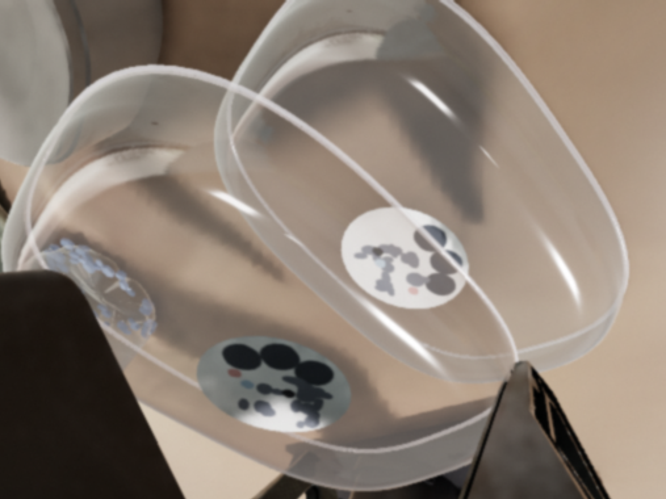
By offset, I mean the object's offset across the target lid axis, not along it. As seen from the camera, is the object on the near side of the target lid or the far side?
far
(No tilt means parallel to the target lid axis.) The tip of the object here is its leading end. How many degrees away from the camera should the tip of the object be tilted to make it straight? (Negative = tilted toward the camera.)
-9°
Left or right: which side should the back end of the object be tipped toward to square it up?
Left
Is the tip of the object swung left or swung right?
It's swung left.
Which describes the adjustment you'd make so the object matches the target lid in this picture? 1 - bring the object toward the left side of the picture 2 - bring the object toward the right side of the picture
2
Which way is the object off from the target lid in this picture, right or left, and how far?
Left, 20.9 mm
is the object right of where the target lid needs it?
no
